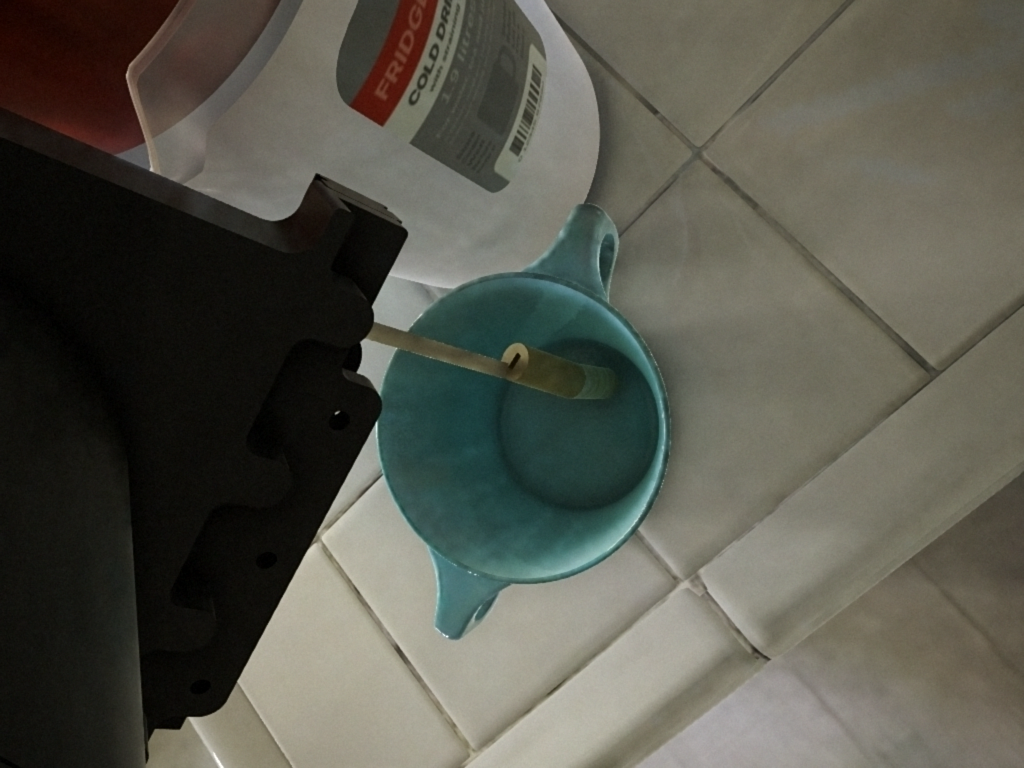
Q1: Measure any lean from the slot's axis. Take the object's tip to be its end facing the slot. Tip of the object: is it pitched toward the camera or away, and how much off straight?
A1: Away, 2°

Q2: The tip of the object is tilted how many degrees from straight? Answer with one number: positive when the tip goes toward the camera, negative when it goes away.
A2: -2°

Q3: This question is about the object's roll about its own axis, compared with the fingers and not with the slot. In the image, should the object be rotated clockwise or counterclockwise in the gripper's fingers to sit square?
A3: clockwise

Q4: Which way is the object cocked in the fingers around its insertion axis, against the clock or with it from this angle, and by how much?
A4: Against the clock, 19°

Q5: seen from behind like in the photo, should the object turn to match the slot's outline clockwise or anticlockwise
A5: clockwise

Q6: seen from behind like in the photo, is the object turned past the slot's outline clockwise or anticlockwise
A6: anticlockwise

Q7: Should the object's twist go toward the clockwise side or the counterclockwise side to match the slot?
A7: clockwise

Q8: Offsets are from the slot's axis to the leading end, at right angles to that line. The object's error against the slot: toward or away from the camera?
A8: Away

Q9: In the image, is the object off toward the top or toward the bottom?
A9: Bottom

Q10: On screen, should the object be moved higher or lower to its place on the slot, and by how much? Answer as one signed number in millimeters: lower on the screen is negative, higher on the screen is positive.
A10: +3.5 mm
